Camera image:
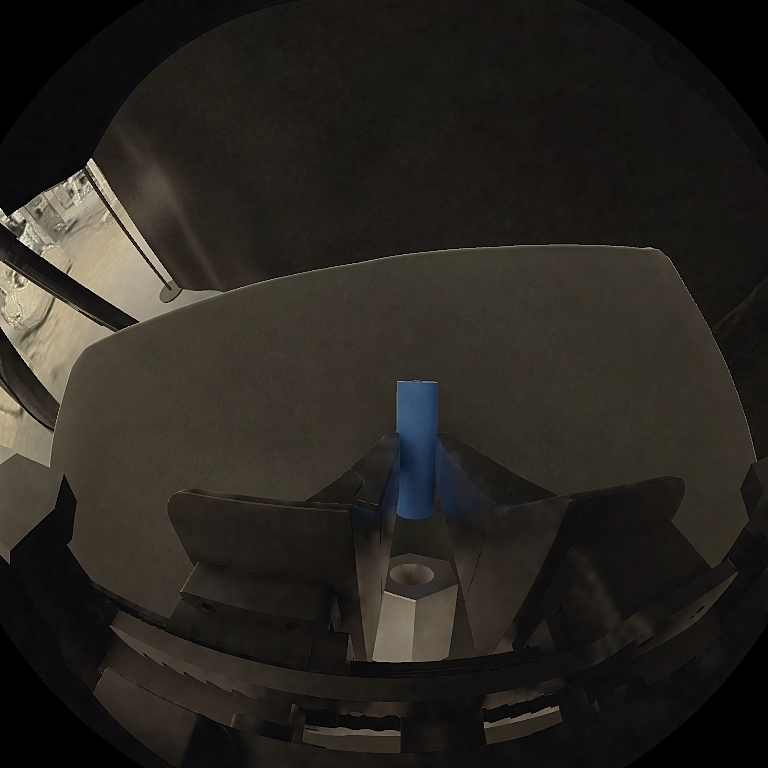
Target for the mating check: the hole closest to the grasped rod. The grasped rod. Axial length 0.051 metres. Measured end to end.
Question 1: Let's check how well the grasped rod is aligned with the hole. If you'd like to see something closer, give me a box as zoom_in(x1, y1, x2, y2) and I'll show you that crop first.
zoom_in(290, 380, 550, 640)
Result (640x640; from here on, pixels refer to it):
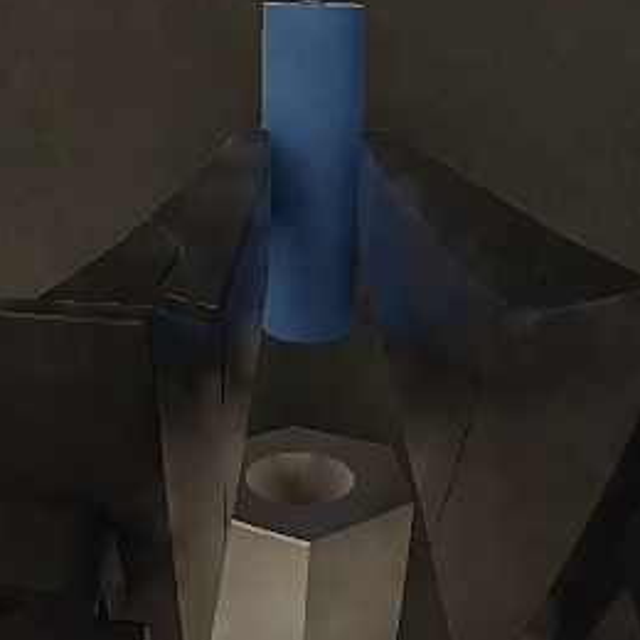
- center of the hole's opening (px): [300, 477]
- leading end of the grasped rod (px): [307, 328]
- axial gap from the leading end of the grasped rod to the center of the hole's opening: 22.0 mm
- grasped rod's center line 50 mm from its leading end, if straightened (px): [312, 7]
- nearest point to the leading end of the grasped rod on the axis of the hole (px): [305, 350]
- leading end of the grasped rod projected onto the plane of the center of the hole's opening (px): [302, 449]
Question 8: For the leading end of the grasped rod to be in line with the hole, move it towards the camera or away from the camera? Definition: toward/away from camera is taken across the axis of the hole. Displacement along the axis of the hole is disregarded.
towards
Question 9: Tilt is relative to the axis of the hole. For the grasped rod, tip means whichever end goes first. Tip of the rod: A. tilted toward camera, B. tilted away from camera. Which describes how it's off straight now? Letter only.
B
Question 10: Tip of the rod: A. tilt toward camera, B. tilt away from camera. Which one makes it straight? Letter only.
A
